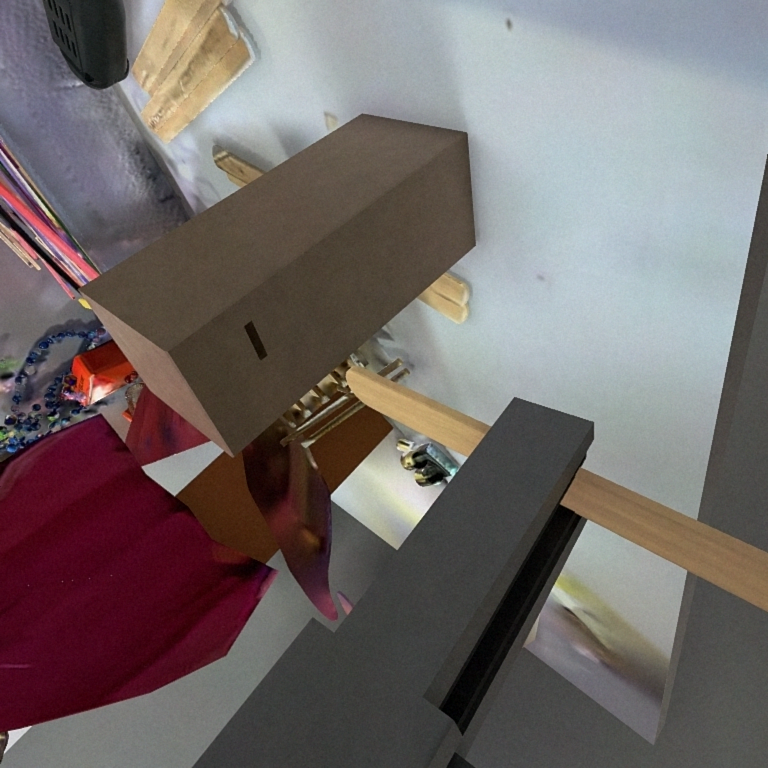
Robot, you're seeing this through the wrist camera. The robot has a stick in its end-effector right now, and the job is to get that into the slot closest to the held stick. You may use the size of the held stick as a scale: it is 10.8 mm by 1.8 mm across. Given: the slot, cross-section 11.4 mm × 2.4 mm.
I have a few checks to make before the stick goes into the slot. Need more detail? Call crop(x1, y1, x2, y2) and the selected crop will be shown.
crop(220, 200, 530, 510)
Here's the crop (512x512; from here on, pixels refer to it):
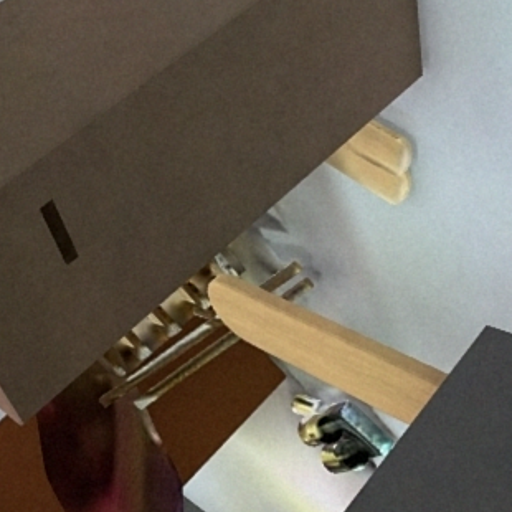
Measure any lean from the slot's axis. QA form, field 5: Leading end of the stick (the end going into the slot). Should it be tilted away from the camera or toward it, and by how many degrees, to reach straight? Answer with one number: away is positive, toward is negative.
-4°
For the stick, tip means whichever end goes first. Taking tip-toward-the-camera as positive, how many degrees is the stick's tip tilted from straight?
-4 degrees
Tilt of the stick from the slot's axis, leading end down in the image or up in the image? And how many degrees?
Down, 3°
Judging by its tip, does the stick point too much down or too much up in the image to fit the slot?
down
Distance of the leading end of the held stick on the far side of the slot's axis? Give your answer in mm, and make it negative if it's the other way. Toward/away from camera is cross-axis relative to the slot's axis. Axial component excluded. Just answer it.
5.0
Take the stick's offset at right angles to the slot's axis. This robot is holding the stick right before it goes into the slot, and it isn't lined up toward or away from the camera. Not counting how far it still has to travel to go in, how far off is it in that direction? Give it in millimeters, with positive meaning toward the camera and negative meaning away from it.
-5.0 mm
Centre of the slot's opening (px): (59, 233)
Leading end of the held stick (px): (213, 296)
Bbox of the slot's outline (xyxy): [39, 198, 79, 266]
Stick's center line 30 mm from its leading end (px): (390, 383)
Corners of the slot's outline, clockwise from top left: (39, 208), (52, 198), (79, 256), (66, 266)
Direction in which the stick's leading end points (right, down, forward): [-0.71, -0.33, 0.62]
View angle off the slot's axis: 43°
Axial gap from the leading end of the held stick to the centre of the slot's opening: 26.1 mm
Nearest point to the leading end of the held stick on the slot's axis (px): (181, 304)
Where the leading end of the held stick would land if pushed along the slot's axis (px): (92, 228)
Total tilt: 5°
